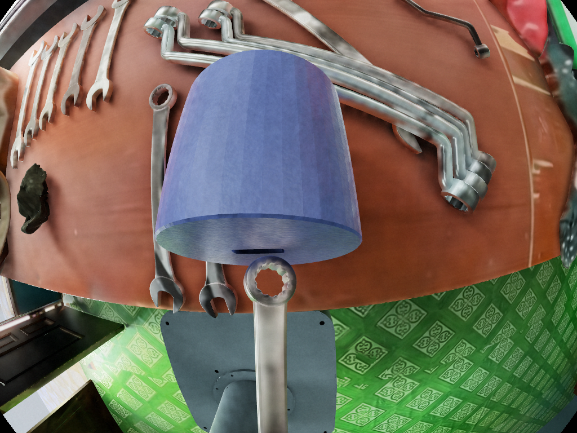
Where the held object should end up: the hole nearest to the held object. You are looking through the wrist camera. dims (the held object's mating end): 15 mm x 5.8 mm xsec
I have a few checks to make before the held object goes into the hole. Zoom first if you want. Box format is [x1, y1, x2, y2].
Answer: [150, 213, 370, 433]
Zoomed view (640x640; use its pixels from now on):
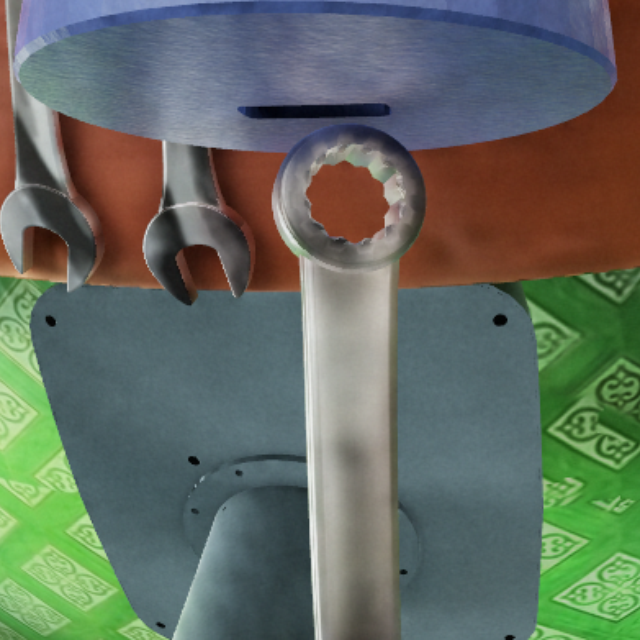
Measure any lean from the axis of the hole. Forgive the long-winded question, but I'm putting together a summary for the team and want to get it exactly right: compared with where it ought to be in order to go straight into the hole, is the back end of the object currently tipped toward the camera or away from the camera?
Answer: Toward
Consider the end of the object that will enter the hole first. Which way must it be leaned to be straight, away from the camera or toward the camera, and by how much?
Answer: Toward the camera, 7.3°
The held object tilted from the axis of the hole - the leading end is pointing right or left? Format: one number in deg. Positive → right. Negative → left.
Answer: 0.3
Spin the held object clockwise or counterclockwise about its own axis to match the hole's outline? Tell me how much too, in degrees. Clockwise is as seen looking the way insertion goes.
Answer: counterclockwise, 18.8 degrees
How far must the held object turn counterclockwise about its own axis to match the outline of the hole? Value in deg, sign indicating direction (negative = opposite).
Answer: 18.8
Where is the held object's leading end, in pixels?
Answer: [348, 127]
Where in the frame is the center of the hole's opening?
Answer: [314, 111]
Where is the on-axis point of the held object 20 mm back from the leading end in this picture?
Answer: [351, 326]
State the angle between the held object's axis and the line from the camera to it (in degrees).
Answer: 72.3 degrees
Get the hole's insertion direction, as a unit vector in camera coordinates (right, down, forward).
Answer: [-0.02, -0.94, 0.34]
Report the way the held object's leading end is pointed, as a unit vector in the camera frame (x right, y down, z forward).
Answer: [-0.03, -0.89, 0.46]
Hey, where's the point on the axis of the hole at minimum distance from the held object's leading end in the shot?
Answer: [314, 128]
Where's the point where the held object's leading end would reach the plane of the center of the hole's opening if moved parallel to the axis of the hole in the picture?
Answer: [348, 111]
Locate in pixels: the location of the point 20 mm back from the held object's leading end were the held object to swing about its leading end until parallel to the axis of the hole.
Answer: [351, 325]
